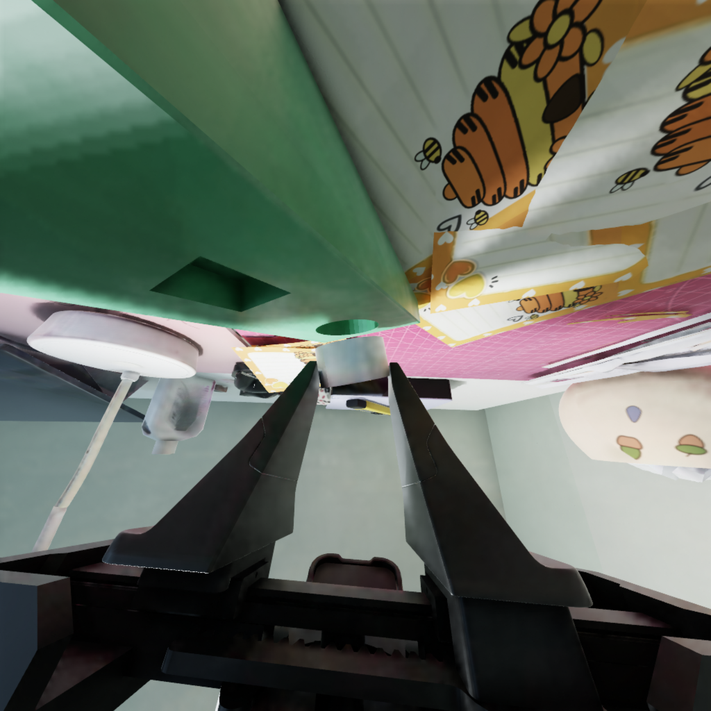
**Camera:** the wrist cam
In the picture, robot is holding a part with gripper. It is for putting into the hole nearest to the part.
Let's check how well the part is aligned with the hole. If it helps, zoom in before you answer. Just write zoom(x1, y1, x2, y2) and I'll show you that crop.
zoom(250, 280, 410, 440)
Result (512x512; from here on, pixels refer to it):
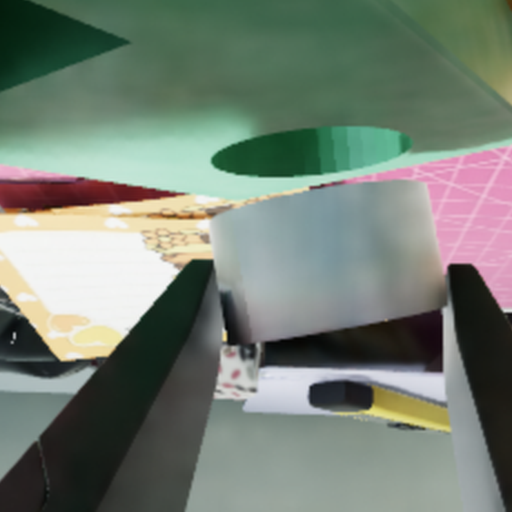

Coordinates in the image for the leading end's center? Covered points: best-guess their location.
[318, 206]

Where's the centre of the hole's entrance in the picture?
[312, 155]

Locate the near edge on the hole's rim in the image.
[309, 128]

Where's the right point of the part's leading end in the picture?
[426, 188]

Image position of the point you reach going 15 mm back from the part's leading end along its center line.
[335, 300]

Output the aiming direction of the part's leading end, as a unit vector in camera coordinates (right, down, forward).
[-0.18, -0.98, 0.08]

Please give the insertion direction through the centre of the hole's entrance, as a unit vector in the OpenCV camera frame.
[-0.10, -0.99, 0.10]

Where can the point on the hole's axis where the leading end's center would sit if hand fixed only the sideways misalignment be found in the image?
[318, 216]

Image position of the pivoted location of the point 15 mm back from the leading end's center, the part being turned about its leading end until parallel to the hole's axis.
[327, 301]

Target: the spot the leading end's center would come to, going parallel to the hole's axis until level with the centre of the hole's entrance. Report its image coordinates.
[311, 139]

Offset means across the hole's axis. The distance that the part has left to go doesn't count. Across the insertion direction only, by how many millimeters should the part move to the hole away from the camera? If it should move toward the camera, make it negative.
+10.9 mm

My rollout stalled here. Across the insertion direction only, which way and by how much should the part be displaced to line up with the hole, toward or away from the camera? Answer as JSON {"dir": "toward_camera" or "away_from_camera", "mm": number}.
{"dir": "away_from_camera", "mm": 10.9}

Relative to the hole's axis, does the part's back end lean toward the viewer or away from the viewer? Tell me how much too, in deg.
Away, 1 deg
